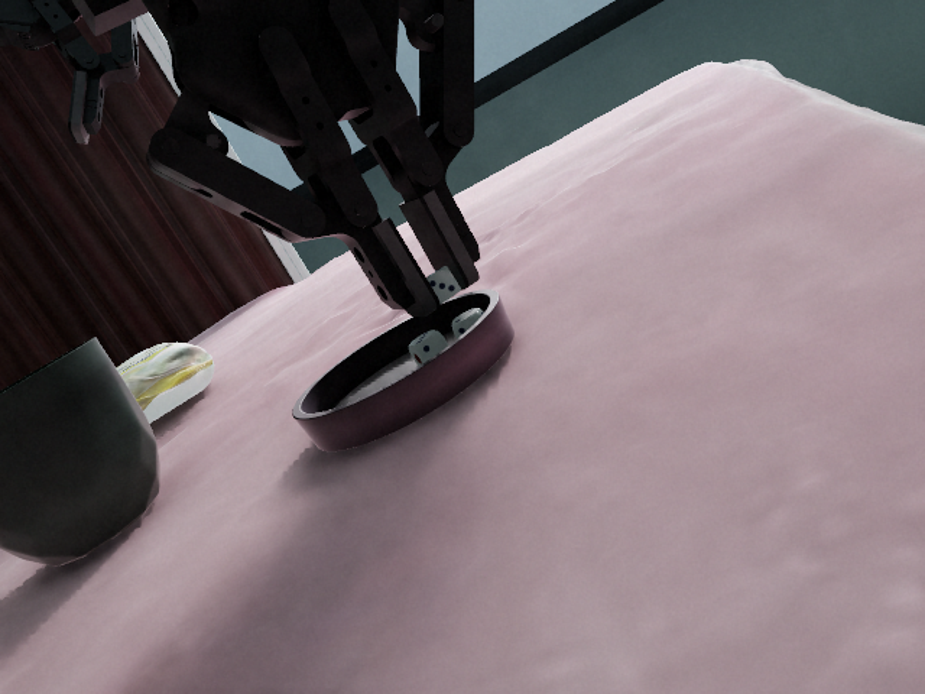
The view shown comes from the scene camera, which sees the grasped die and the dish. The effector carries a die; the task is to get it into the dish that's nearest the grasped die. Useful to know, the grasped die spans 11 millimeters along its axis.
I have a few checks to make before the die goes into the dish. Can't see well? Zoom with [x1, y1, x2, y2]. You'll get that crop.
[250, 130, 810, 690]
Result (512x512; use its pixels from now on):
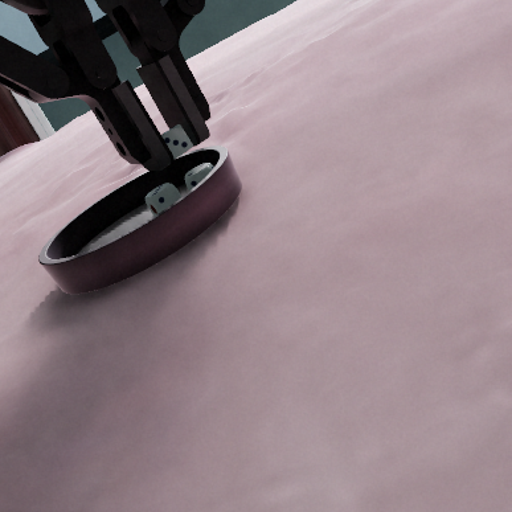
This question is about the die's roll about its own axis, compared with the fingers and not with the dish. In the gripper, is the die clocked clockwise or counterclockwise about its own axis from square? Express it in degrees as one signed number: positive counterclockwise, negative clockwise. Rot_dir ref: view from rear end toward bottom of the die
-20
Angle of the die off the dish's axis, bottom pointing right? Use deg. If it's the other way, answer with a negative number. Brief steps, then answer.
Bottom at [182, 153]
10 mm back along its center line: [169, 132]
If it were straight, that would be at [170, 131]
The difference has a component of 1.1 px left
At about 2.49 px/mm, that's 1.1 / 2.49 = 0.4 mm
Its rear end leans asin(0.4 / 10) = 2° that way, so its bottom points right
=> 2
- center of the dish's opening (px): [132, 201]
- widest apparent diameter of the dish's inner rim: 200 px
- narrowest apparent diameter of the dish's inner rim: 42 px
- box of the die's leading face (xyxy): [171, 145, 194, 161]
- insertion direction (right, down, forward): [0.48, 0.84, 0.25]
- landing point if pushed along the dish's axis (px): [186, 160]
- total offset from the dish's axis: 30.6 mm
